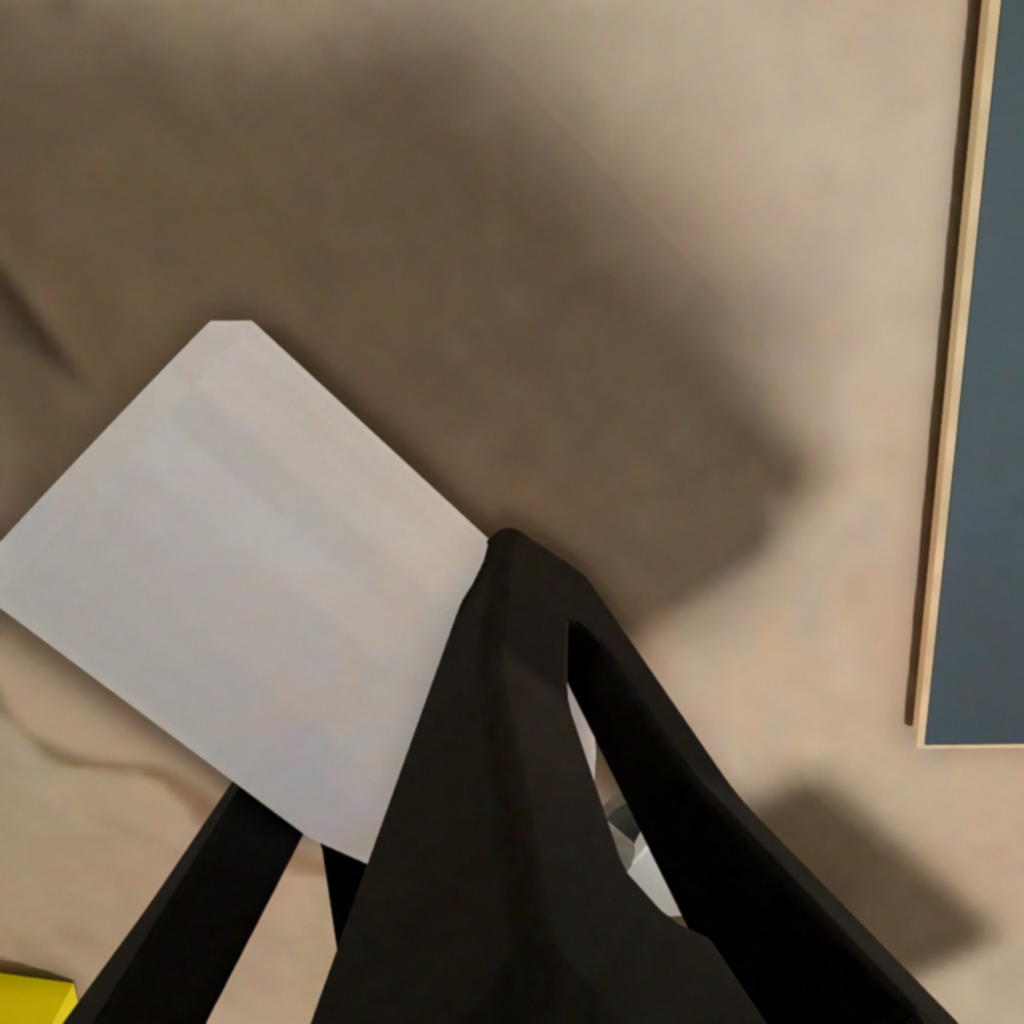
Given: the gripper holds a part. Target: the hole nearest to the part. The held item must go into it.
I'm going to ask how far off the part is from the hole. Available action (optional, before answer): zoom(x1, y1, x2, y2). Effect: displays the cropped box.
zoom(530, 760, 740, 970)
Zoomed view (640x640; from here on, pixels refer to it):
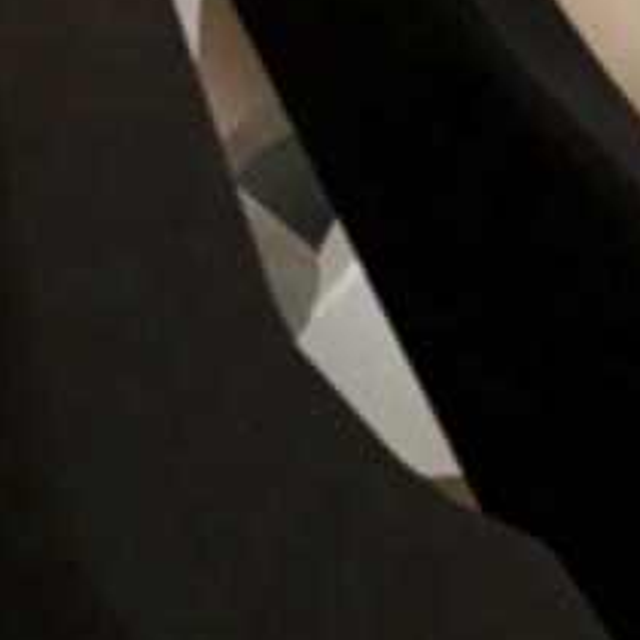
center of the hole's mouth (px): [274, 211]
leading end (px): [256, 313]
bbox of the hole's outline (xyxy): [203, 129, 348, 296]
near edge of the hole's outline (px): [317, 246]
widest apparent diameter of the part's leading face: 168 px
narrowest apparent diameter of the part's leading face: 95 px
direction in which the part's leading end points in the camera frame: [0.69, 0.65, 0.30]
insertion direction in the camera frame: [0.69, 0.66, 0.30]
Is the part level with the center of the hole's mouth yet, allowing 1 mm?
yes
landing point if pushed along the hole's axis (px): [265, 320]
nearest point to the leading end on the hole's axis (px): [266, 204]
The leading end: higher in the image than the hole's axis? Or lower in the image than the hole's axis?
lower
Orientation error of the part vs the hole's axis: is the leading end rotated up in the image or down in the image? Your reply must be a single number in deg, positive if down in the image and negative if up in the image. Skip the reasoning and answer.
0
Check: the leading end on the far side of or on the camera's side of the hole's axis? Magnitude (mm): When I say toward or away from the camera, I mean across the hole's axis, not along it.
5 mm to the camera's side
